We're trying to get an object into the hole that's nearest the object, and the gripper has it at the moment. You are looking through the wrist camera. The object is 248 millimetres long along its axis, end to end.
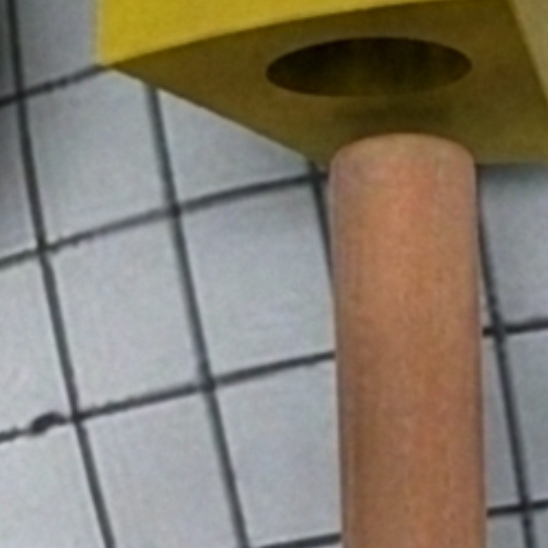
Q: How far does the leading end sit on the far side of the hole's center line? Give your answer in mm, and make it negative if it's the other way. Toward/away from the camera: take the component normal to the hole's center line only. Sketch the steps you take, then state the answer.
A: Leading end at (400, 151), hole at (368, 70)
Gap along the axis ≈ 8.1 mm
Pushed straight in, it lands at (399, 113)
Its miss has a component of 43.9 px farther from the camera
Scale that way ≈ 1.62 px/mm
Offset = 43.9 / 1.62 = 27.1 mm
=> 27.1
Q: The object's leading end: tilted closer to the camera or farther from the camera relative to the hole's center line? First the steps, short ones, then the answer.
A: If it were straight, the object would be seen about 76° from end-on
It's seen about 68° from end-on
Its back end leans 76 - 68 = 8° closer to the camera, so its leading end points farther from the camera
=> Farther
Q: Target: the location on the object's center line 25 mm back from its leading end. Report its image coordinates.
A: (404, 273)
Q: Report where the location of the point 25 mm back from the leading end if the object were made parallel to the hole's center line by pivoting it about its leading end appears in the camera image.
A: (404, 276)
